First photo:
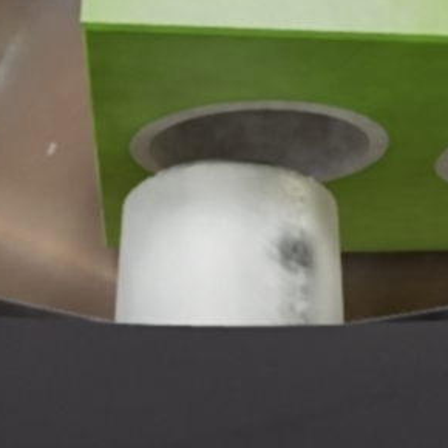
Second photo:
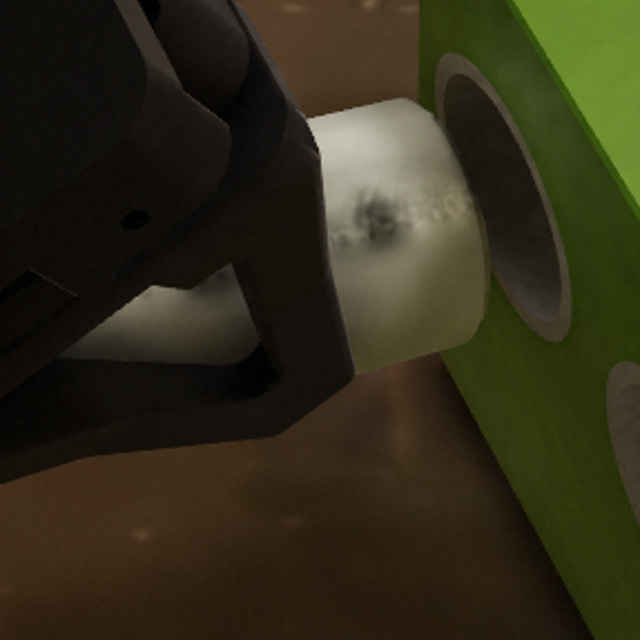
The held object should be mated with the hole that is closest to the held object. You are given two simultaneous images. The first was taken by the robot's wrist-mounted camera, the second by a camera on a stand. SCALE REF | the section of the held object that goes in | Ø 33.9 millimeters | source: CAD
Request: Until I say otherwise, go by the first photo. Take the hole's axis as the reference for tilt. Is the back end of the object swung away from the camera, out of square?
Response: No
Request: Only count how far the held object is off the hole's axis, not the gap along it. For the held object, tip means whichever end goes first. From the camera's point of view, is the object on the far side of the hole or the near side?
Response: The far side
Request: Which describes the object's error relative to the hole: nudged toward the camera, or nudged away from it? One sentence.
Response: It's nudged away from the camera.
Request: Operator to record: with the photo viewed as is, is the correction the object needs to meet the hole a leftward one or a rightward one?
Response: Rightward
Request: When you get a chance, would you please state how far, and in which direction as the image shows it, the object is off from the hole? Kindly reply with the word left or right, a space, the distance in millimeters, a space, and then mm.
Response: left 4.7 mm
